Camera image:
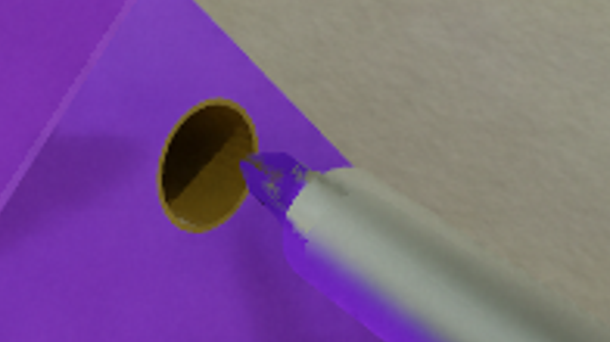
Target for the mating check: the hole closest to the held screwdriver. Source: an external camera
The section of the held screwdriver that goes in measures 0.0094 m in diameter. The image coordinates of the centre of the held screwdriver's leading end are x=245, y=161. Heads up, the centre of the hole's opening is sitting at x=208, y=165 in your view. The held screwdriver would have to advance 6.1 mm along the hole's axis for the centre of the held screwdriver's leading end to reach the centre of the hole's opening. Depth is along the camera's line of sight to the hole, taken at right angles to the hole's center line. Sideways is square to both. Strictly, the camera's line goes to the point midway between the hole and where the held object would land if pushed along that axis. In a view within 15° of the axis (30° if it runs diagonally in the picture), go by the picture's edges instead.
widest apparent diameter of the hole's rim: 125 px
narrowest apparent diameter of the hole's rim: 87 px
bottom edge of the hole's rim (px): x=186, y=224
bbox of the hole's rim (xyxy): [161, 104, 253, 226]
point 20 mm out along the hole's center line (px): x=406, y=245
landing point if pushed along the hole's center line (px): x=190, y=140
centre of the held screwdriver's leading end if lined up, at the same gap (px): x=263, y=187
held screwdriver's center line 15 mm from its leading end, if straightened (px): x=401, y=222

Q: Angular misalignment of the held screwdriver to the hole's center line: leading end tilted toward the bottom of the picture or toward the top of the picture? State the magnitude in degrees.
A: 9 degrees up

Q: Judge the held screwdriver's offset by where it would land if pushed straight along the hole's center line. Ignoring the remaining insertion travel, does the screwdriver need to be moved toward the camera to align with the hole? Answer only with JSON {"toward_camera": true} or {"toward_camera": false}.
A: {"toward_camera": false}

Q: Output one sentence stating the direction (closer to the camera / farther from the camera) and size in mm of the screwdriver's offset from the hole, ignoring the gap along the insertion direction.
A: The screwdriver is 3.1 mm closer to the camera.

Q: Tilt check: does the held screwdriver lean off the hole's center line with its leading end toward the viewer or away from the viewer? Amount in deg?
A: 9 degrees away

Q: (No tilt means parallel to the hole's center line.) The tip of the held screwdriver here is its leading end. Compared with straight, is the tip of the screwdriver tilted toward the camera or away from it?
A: The tip is tilted 9° away from the camera.

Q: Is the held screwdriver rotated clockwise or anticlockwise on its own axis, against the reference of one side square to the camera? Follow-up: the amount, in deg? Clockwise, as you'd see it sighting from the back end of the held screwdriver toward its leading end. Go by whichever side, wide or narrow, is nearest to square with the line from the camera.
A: 6 degrees clockwise
